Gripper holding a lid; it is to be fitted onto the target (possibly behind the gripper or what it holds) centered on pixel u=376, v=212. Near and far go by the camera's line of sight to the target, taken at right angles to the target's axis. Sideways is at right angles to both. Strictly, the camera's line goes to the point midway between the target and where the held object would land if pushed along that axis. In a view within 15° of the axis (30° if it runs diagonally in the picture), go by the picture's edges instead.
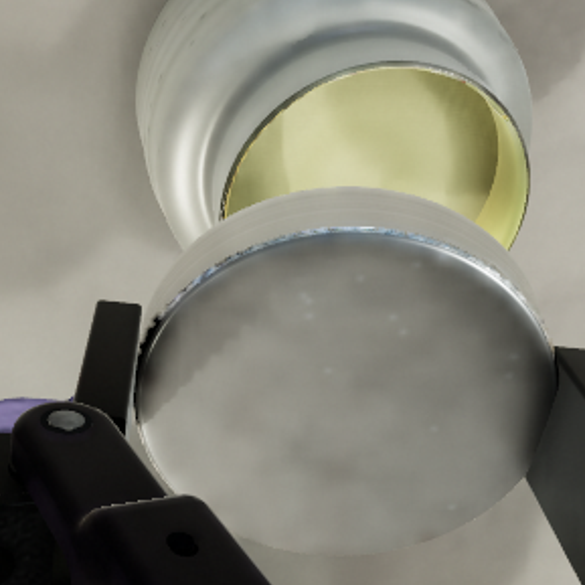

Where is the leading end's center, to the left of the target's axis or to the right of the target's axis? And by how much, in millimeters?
16.7 mm left
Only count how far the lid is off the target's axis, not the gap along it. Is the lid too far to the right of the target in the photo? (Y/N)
N
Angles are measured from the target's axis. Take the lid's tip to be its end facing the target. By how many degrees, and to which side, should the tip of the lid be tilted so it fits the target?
9° to the left
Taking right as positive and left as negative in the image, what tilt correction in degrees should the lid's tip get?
-9°
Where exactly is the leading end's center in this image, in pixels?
(337, 360)
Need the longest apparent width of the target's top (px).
324
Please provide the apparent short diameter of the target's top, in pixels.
263
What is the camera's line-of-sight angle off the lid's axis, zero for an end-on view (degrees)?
37
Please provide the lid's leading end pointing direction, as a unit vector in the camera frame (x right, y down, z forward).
[0.07, -0.55, 0.83]
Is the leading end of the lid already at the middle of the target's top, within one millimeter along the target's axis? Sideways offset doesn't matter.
no
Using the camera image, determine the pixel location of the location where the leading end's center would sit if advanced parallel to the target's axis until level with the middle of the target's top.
(293, 248)
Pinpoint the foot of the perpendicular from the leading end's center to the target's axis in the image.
(435, 320)
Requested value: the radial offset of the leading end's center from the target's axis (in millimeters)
16.7
